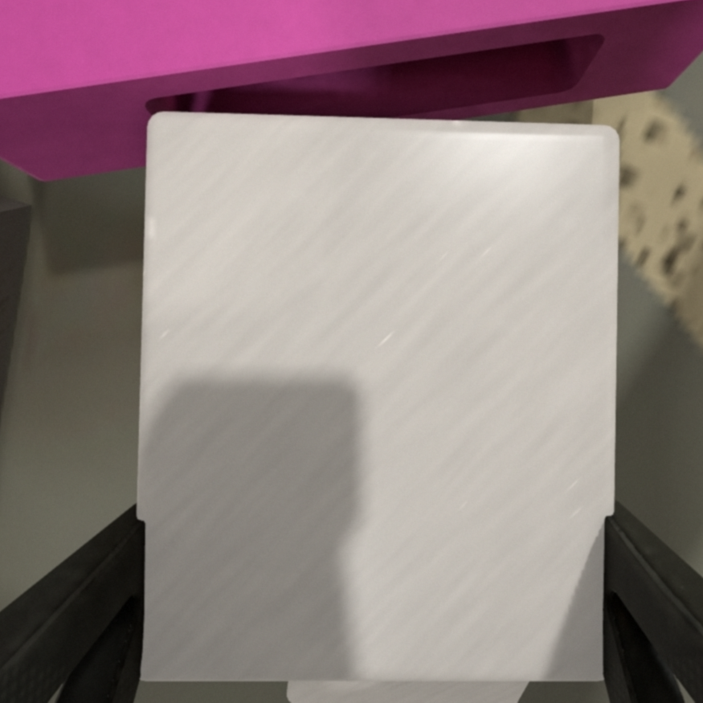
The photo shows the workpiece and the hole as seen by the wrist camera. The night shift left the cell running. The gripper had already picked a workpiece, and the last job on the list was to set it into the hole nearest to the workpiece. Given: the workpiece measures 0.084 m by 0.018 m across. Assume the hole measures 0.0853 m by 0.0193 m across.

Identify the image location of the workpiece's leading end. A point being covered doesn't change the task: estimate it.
(386,130)
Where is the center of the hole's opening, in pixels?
(379,95)
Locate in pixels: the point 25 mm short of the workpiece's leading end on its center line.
(383,261)
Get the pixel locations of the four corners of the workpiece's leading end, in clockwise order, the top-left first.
(145,106), (622,121), (583,149), (184,138)
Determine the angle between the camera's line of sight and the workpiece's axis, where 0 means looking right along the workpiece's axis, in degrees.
72
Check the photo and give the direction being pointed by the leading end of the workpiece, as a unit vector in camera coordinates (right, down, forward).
[0.02, -1.00, 0.01]
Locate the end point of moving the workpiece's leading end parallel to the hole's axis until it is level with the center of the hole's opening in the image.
(379,90)
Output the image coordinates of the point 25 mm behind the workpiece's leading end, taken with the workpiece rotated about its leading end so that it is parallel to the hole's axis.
(407,256)
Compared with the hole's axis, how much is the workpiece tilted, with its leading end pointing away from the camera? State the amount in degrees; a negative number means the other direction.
-8
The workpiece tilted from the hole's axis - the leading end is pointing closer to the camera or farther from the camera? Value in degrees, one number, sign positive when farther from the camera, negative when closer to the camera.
-8
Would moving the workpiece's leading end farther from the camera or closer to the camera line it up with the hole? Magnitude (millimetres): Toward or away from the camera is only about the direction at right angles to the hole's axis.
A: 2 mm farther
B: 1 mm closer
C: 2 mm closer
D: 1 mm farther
A
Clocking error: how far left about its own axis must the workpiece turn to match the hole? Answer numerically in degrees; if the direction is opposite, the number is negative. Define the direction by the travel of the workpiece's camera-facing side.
+1
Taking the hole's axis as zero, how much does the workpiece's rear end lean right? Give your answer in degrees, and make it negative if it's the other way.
-11
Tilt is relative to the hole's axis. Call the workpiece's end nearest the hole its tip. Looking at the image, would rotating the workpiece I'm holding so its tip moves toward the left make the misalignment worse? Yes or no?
No
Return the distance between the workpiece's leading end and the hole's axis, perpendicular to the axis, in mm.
2
